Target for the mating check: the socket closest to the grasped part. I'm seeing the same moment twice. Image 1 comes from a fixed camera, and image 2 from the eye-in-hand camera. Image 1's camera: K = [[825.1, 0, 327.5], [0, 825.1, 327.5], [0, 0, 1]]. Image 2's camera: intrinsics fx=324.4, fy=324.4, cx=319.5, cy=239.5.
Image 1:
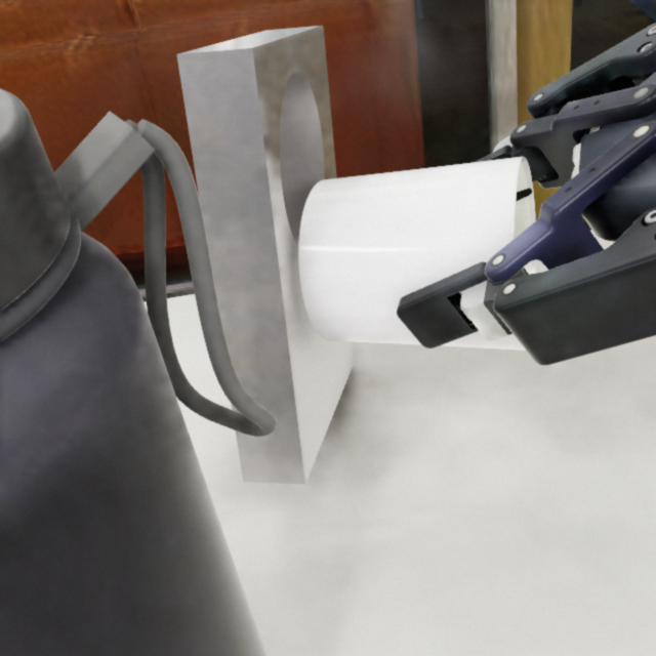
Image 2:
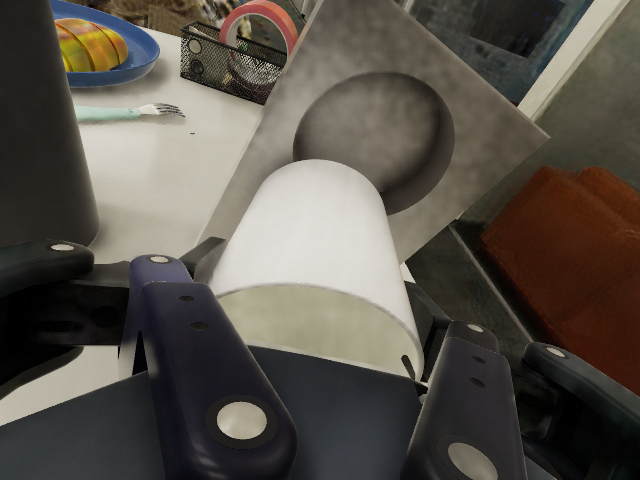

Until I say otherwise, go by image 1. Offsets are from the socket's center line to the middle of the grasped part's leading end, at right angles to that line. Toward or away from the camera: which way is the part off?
Away from the camera

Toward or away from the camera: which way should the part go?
Toward the camera

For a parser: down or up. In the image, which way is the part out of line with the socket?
down

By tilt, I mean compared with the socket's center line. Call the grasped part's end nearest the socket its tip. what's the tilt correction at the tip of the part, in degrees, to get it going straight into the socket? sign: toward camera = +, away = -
+7°

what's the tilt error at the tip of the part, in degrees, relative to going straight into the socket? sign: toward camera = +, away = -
-7°

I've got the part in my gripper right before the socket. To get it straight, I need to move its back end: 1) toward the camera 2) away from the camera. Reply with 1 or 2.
2
